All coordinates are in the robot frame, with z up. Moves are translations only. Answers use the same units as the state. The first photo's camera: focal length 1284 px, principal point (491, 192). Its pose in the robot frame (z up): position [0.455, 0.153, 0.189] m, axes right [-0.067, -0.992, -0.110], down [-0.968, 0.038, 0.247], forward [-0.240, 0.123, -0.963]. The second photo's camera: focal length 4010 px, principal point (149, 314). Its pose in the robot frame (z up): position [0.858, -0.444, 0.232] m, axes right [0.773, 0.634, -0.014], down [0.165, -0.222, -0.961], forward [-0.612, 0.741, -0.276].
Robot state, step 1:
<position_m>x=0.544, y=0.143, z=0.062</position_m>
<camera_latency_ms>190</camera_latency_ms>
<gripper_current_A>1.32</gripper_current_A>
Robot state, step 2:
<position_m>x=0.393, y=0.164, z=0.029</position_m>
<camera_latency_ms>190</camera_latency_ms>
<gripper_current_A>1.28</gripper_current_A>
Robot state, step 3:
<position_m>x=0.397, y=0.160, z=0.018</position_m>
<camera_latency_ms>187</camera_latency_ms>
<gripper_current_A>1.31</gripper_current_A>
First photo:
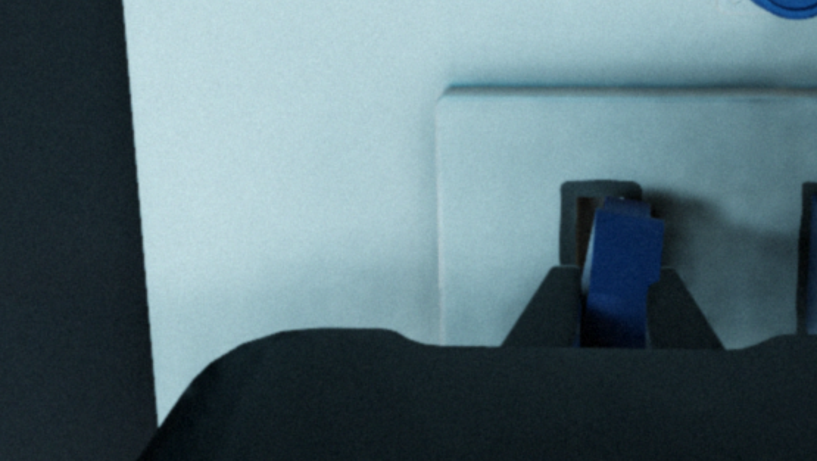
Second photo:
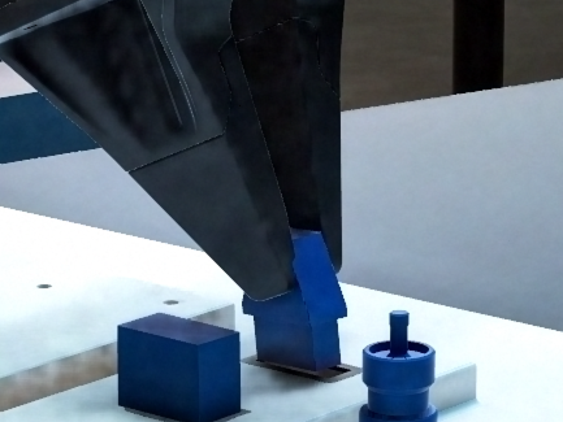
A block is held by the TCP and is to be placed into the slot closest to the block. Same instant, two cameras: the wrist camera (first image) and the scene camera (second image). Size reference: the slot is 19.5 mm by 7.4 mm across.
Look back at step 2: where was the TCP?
x=0.393, y=0.164, z=0.029
